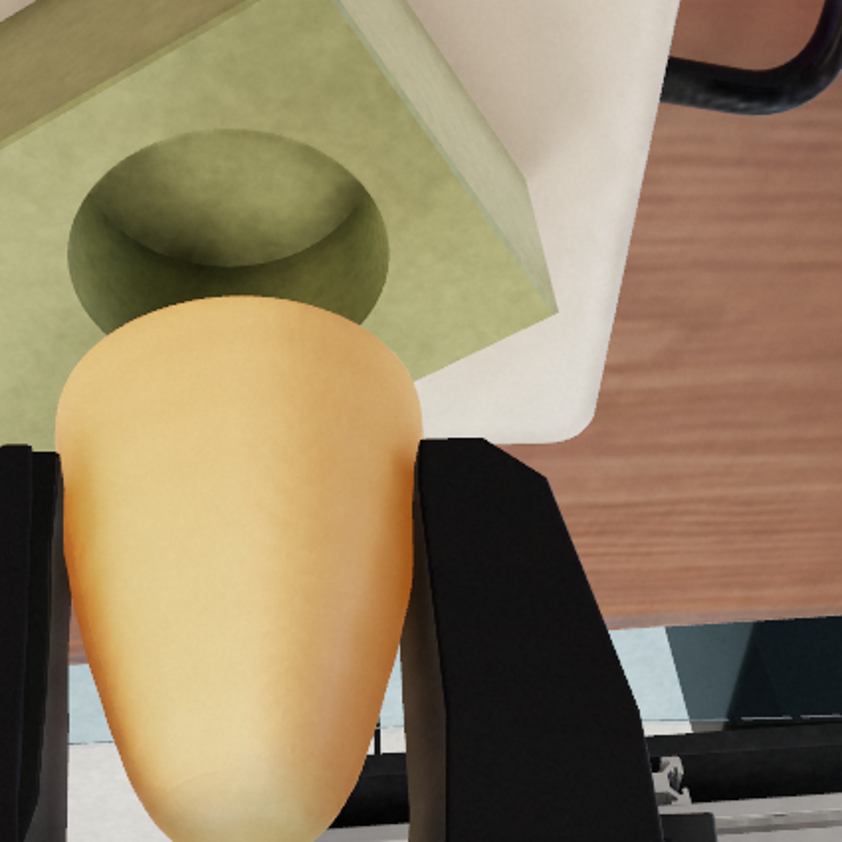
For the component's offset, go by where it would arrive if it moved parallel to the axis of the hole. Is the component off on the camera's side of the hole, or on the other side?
the camera's side

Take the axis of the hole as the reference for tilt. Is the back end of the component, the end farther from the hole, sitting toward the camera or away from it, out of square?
Away from it

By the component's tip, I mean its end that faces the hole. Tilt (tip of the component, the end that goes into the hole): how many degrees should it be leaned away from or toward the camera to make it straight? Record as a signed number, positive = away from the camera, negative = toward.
3°

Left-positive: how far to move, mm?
0.7 mm
